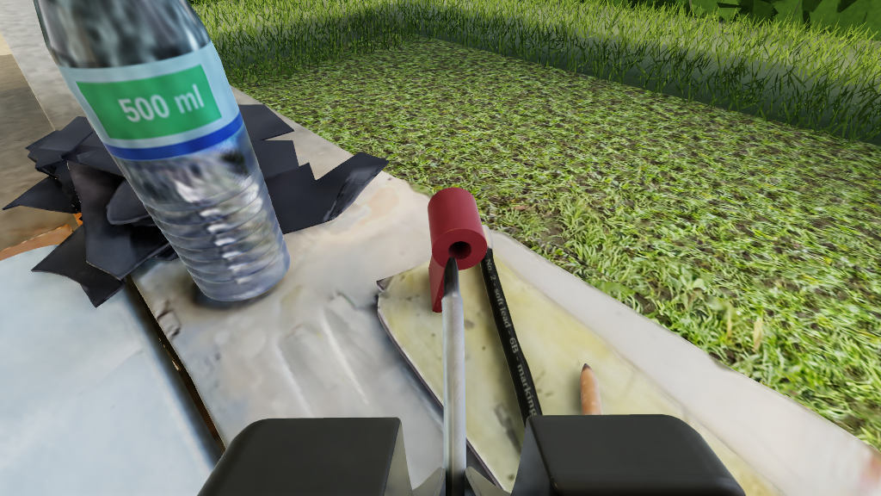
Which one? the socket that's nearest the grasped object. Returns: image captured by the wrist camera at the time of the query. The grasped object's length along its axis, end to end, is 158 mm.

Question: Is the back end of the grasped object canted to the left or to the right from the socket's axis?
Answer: left

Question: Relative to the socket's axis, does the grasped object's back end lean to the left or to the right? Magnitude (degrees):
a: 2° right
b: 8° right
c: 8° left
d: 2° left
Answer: c
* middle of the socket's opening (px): (459, 250)
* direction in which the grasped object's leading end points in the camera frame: [0.01, -0.84, 0.55]

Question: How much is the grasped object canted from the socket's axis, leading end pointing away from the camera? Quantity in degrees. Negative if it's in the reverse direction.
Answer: -15

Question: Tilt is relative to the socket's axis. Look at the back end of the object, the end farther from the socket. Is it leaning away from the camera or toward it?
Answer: Away
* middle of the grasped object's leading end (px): (451, 258)

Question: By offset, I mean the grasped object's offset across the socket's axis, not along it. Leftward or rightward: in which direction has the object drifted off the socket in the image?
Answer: Leftward

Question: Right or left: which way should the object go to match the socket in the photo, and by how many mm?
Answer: Right, 4.7 mm
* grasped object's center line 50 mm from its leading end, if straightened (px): (465, 341)
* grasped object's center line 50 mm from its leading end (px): (452, 357)
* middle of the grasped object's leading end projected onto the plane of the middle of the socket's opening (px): (450, 251)
